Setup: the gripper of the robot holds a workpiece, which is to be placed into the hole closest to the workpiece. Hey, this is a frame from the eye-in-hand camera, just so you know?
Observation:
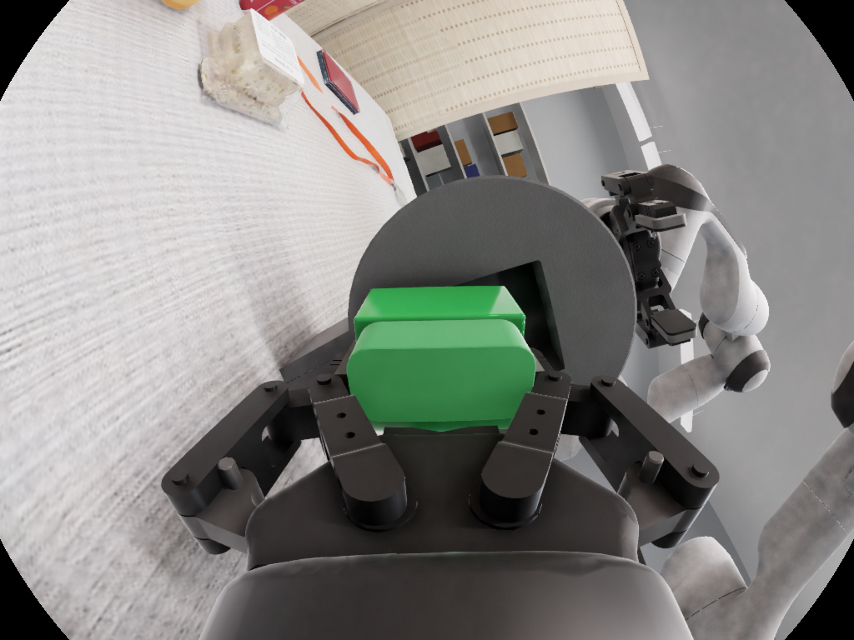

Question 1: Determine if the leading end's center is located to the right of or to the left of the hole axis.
Left
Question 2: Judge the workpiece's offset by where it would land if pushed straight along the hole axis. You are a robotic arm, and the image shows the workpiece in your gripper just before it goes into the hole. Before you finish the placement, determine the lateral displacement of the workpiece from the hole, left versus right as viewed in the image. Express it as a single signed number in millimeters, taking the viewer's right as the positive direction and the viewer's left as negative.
-29.4 mm
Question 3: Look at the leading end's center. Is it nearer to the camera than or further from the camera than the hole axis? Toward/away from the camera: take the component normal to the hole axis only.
Further
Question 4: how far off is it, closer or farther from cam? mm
farther, 1.2 mm
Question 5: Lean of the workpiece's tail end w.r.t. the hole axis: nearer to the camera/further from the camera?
Further
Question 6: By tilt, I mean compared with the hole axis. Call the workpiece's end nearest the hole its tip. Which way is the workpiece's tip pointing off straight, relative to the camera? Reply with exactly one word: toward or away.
toward
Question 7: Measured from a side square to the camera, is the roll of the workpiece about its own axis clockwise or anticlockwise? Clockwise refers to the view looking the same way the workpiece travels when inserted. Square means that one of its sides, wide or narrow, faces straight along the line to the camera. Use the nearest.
Clockwise
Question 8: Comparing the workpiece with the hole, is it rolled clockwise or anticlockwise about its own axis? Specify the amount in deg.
Clockwise, 18.6°
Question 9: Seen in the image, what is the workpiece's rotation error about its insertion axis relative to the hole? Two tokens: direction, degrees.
clockwise 18.6
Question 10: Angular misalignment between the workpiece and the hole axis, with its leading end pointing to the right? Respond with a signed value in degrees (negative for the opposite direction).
-6.1
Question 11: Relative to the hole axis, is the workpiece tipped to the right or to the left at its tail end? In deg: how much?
Right, 6.1°
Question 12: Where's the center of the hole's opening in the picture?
(496, 334)
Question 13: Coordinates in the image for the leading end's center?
(439, 348)
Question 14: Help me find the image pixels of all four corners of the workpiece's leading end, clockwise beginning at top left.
(369, 288), (506, 285), (498, 399), (381, 401)
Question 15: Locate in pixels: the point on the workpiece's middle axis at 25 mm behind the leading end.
(440, 375)
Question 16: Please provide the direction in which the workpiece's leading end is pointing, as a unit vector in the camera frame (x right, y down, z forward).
[0.01, -0.37, 0.93]
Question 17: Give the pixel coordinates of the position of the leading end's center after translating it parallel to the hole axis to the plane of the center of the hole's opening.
(441, 336)
